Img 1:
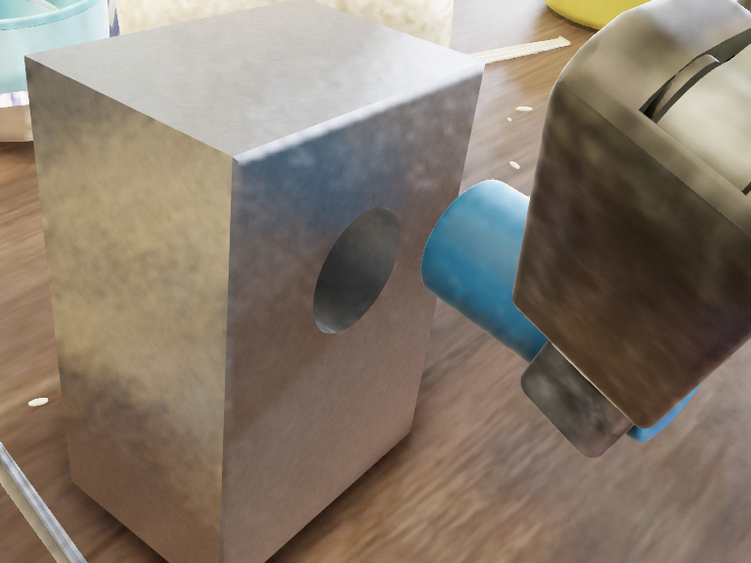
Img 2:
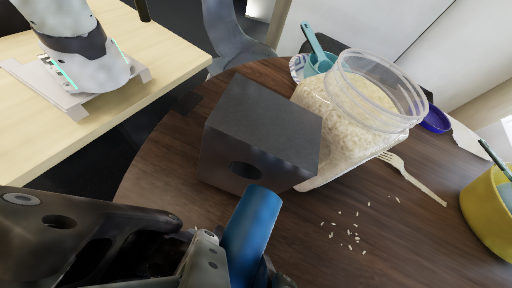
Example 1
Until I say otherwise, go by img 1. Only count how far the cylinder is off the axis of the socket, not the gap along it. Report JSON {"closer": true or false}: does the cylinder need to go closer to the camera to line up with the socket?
{"closer": true}

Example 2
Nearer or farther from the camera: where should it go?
nearer

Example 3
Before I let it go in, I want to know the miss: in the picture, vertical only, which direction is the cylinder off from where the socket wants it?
Up

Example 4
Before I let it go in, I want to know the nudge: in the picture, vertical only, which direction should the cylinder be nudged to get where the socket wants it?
Down

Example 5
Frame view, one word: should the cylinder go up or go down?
down

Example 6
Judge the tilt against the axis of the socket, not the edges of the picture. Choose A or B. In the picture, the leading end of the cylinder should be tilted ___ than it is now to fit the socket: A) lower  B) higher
A

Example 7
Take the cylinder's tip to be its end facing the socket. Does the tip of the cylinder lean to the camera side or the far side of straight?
It leans to the far side, by 6°.

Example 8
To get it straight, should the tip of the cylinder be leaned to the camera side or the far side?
Lean it 6° to the camera side.

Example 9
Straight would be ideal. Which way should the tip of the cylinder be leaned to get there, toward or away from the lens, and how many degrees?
Toward the lens, 6°
